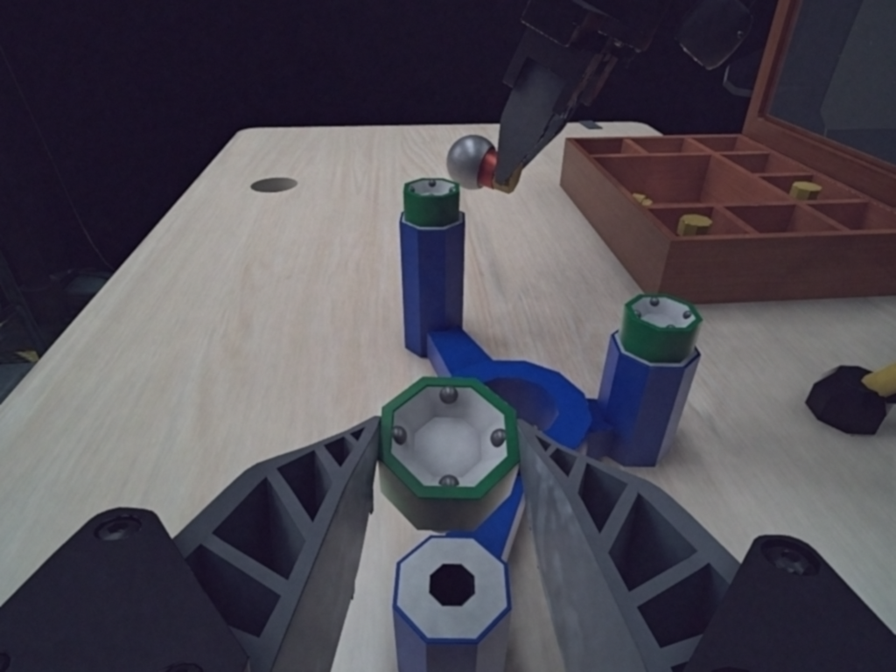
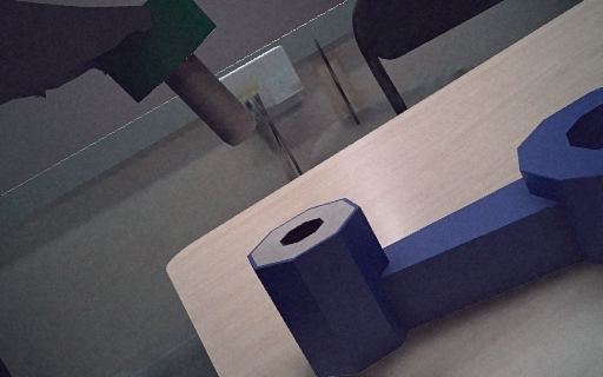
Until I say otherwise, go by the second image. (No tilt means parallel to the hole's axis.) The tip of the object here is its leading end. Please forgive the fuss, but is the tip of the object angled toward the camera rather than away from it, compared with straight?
No

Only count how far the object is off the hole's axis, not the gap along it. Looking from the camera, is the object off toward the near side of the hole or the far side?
Far side

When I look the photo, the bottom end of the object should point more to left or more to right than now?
left
